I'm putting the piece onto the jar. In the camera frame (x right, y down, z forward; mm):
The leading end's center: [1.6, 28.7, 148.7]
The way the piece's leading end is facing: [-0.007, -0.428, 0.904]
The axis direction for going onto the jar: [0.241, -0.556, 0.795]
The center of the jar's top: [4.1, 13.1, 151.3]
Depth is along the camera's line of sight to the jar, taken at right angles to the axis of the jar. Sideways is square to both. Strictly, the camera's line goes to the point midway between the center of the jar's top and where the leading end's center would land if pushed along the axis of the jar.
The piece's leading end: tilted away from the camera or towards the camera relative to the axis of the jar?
away

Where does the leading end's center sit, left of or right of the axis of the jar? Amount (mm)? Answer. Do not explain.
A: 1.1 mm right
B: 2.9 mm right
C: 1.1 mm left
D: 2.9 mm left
B

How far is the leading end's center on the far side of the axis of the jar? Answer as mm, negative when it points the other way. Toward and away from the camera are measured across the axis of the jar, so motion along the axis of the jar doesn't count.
11.0

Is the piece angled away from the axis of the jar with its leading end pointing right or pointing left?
left
